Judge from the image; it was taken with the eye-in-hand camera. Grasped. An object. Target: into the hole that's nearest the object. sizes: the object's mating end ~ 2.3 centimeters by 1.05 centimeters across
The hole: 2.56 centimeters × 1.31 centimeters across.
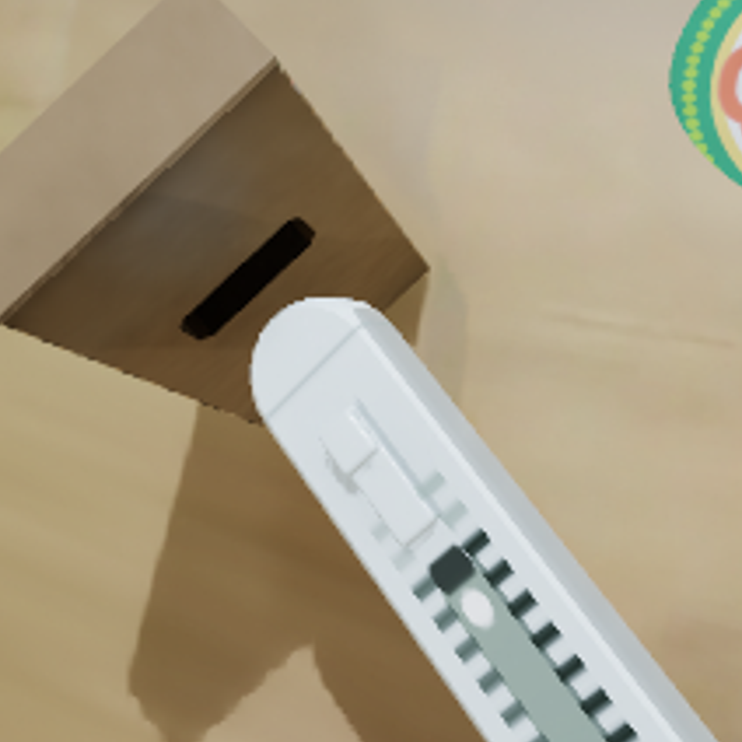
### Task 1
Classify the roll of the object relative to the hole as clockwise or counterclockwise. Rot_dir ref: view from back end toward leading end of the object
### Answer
counterclockwise
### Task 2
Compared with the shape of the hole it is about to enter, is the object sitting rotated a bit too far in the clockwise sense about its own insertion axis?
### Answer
No
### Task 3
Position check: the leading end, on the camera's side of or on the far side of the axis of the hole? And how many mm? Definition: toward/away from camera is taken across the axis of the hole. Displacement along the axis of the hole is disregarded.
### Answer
5 mm to the camera's side
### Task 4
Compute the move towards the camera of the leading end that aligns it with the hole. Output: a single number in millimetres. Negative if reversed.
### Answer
-5
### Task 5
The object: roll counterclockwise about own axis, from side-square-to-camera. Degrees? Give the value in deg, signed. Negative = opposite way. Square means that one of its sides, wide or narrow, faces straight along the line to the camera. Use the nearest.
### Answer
24
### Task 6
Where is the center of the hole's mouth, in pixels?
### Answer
(249, 280)
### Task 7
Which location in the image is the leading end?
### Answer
(286, 317)
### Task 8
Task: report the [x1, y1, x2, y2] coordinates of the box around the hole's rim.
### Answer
[180, 218, 313, 339]
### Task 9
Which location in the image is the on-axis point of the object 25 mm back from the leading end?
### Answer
(383, 448)
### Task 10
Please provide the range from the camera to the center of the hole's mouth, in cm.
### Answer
18.5 cm
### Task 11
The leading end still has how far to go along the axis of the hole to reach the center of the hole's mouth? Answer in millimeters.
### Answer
11 mm
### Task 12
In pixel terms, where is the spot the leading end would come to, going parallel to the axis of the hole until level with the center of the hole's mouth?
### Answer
(243, 268)
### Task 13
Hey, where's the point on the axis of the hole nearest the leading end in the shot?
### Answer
(291, 328)
